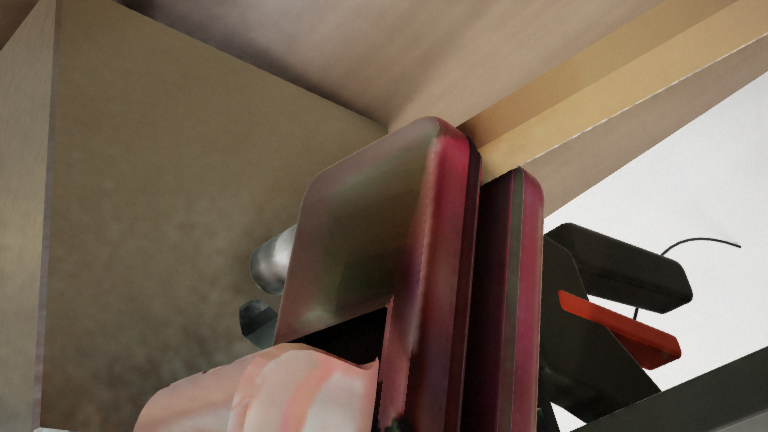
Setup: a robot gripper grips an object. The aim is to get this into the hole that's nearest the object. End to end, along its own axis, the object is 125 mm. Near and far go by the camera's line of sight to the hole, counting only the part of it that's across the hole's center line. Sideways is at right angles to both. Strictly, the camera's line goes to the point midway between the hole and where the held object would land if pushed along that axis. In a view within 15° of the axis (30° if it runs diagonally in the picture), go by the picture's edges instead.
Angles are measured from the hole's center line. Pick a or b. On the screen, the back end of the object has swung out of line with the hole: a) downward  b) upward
a

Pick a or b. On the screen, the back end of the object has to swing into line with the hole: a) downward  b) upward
b

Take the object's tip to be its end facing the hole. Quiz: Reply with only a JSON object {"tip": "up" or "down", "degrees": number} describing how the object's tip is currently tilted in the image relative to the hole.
{"tip": "up", "degrees": 4}

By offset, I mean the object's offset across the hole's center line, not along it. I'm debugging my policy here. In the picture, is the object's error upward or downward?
Upward

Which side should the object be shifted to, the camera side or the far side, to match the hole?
The far side, 5.0 mm.

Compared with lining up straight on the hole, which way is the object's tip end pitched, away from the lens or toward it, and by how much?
Away from the lens, 4°

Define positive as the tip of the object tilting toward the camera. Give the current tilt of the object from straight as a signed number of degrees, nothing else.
-4

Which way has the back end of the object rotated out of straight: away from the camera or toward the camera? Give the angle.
Toward the camera, 4°
